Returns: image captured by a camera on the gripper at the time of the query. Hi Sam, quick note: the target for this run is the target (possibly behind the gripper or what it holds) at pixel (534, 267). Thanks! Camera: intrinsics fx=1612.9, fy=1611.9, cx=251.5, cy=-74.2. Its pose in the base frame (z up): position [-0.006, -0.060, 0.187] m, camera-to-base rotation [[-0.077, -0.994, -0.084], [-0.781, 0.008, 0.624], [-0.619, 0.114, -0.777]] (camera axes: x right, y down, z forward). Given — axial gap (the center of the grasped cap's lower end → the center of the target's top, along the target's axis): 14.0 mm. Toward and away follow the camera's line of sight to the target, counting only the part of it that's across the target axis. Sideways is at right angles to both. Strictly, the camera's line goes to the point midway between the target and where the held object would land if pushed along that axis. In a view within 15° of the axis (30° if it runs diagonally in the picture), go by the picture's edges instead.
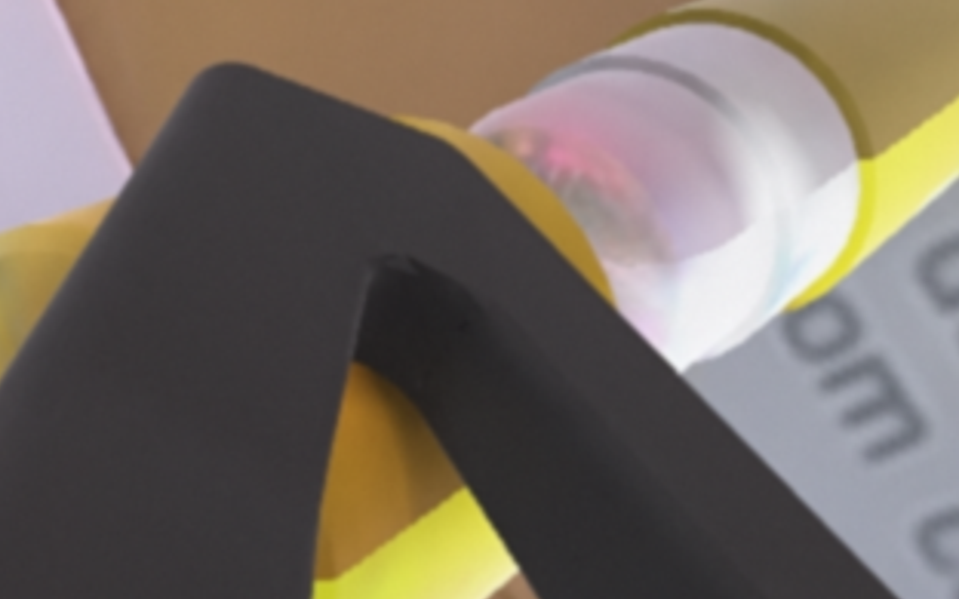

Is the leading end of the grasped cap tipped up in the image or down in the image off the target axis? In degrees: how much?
0.9° down

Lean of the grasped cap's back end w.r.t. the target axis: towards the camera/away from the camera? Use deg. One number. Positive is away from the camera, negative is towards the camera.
-3.1

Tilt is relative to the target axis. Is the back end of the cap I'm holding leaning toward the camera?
Yes.

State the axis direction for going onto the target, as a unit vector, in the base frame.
[0.00, 0.00, -1.00]

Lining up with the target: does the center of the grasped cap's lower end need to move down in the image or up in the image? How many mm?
0.2 mm up

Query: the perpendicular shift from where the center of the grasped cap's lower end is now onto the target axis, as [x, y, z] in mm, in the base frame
[0.2, 0.0, 0.0]
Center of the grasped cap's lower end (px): [417, 338]
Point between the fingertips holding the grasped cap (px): [222, 317]
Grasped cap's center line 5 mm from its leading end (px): [371, 363]
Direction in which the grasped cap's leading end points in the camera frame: [0.59, -0.07, 0.80]
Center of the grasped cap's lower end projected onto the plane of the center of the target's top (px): [535, 270]
